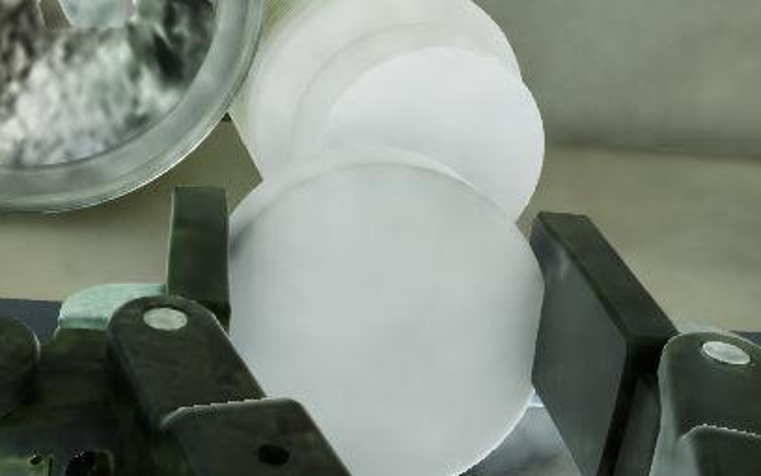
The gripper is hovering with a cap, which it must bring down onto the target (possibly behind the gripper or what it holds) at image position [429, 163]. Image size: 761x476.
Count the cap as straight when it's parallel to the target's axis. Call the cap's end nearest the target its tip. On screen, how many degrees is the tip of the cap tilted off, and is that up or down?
12°, down
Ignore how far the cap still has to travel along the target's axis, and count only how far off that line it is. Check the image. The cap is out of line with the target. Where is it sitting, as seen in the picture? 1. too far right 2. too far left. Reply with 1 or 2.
2
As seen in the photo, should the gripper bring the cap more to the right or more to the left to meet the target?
It should bring it more to the right.
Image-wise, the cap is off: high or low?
Low
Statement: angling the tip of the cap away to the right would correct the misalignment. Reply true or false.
false
